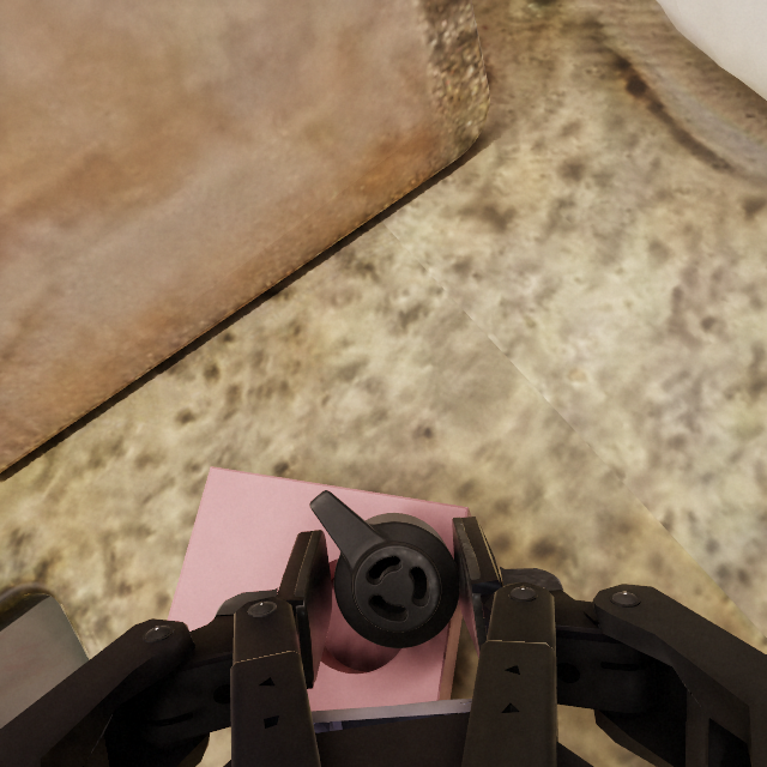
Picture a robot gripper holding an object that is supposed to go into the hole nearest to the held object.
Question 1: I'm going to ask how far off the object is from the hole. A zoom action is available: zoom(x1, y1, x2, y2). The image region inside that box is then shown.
zoom(230, 427, 570, 767)
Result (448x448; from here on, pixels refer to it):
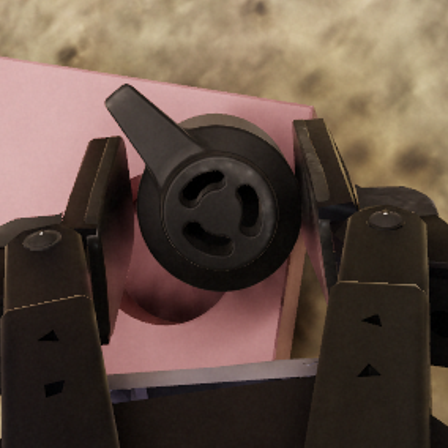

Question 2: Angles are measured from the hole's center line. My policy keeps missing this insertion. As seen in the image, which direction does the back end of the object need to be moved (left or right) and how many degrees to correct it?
Left, 11 degrees

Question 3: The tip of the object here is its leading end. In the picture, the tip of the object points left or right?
left

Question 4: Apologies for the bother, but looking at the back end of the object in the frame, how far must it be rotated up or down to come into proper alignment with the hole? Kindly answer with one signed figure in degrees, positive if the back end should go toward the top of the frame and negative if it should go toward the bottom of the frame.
+14°

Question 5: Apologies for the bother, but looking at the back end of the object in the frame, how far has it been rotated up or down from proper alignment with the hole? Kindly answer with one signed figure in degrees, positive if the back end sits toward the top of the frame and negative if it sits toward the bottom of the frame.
-14°

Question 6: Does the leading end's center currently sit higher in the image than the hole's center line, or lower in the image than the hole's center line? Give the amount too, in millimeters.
higher, 11.5 mm

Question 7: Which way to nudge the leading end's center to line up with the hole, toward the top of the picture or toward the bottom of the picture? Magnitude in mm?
down, 11.5 mm

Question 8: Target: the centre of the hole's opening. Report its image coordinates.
(164,244)

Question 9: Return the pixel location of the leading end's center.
(217,185)

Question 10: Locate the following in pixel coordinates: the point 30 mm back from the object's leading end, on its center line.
(222,209)

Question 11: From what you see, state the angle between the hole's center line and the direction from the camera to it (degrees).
13 degrees

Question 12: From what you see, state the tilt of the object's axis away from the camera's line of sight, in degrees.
8 degrees

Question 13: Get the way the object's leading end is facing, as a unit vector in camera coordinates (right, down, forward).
[-0.01, 0.13, 0.99]

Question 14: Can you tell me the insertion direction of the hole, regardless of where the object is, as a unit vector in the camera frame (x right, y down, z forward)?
[0.19, 0.36, 0.91]

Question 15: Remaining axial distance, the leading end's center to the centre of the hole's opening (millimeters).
Hard to tell when looking along the axis: roughly 2 to 23 mm. A side view would settle it.

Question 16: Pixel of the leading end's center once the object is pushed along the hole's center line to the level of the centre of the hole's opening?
(220,188)

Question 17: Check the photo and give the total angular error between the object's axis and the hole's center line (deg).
18 degrees
